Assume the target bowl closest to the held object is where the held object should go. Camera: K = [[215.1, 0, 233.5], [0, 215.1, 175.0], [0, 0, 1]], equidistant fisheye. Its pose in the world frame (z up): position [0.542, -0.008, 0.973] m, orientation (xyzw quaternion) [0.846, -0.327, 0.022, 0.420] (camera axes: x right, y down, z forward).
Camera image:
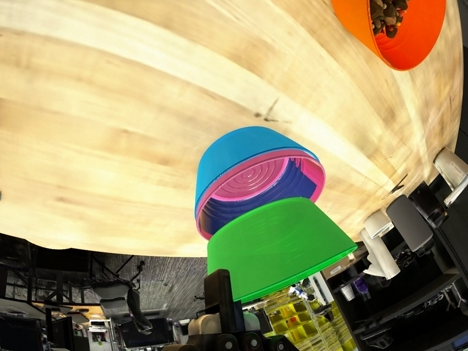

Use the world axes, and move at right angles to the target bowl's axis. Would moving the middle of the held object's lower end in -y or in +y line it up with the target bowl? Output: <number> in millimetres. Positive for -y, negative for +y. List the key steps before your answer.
Move right ≈ 9.6 mm, along [0.96, -0.26, 0.00]
Move away from the camera ≈ -0.4 mm, along [-0.26, -0.96, 0.00]
y: 9.6 × -0.26 + -0.4 × -0.96 = -2.1 mm
Answer: 2.1
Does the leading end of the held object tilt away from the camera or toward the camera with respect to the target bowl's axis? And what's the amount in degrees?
toward, 6 degrees
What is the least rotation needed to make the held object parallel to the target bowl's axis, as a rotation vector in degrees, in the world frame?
[-5, 3, 0]
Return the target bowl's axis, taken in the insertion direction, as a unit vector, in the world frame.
[0.00, 0.00, -1.00]
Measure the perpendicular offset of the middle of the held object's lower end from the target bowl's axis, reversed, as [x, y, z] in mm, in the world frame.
[9.4, -2.1, 0.0]
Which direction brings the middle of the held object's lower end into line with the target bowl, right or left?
right
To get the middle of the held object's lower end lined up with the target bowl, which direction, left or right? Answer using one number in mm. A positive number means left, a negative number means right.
-9.6
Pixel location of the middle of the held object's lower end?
[262, 228]
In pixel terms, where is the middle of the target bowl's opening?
[266, 209]
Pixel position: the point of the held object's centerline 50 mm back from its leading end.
[286, 285]
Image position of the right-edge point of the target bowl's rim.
[324, 179]
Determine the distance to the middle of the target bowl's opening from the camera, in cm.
18.4 cm
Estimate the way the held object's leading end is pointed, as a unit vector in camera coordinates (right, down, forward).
[-0.32, -0.76, 0.57]
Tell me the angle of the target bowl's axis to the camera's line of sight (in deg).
62 degrees
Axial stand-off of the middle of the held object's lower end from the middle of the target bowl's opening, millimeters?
14.5 mm
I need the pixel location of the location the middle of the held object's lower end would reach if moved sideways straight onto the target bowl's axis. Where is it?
[272, 223]
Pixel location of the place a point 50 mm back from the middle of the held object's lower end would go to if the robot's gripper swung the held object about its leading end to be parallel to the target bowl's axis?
[287, 284]
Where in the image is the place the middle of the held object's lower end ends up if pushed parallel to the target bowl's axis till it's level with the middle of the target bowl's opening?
[255, 214]
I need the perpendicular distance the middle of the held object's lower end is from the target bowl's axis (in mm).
9.6 mm
